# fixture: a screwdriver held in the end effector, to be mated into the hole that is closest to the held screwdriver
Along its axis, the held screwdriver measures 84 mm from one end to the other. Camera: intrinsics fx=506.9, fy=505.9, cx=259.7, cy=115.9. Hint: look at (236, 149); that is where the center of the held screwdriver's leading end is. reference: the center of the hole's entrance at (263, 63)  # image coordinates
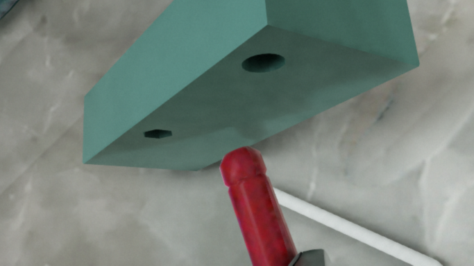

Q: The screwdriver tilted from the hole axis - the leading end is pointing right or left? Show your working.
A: Leading end at (236, 149)
20 mm back along its center line: (274, 254)
If it were straight, that would be at (244, 260)
The difference has a component of 30.1 px right
At about 5.75 px/mm, that's 30.1 / 5.75 = 5.2 mm
Its tail end leans asin(5.2 / 20) = 15° that way, so its leading end points left
Final answer: left

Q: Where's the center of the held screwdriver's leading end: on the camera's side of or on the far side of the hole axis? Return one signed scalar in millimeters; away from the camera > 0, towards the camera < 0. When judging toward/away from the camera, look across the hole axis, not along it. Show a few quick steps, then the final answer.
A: Leading end at (236, 149), hole at (263, 63)
Gap along the axis ≈ 21.3 mm
Pushed straight in, it lands at (228, 46)
Its miss has a component of 20.1 px towards the camera
Scale that way ≈ 2.09 px/mm
Offset = 20.1 / 2.09 = 9.6 mm
Final answer: -9.6

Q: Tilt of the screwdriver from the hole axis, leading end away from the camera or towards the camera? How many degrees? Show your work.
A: If it were straight, the screwdriver would be seen about 75° from end-on
It's seen about 78° from end-on
Its tail end leans 78 - 75 = 3° away from the camera, so its leading end points towards the camera
Final answer: towards, 3°
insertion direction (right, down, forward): [-0.09, -0.94, 0.32]
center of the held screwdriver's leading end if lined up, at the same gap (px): (273, 158)
